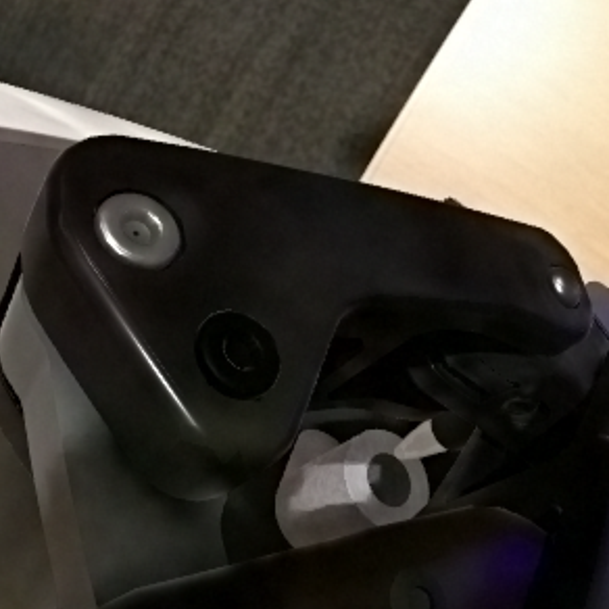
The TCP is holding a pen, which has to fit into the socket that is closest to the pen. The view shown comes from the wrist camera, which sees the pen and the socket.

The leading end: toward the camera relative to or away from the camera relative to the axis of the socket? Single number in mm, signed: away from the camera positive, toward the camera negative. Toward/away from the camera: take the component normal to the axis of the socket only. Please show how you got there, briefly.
Leading end at (399,453), socket at (389,479)
Gap along the axis ≈ 22.9 mm
Pushed straight in, it lands at (346,479)
Its miss has a component of 39.1 px toward the camera
Scale that way ≈ 2.59 px/mm
Offset = 39.1 / 2.59 = 15.1 mm
Final answer: -15.1
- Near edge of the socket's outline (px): (370,488)
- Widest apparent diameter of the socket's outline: 57 px
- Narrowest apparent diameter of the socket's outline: 41 px
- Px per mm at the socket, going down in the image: 3.4
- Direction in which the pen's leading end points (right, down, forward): [-0.64, 0.36, 0.68]
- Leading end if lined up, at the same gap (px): (443,455)
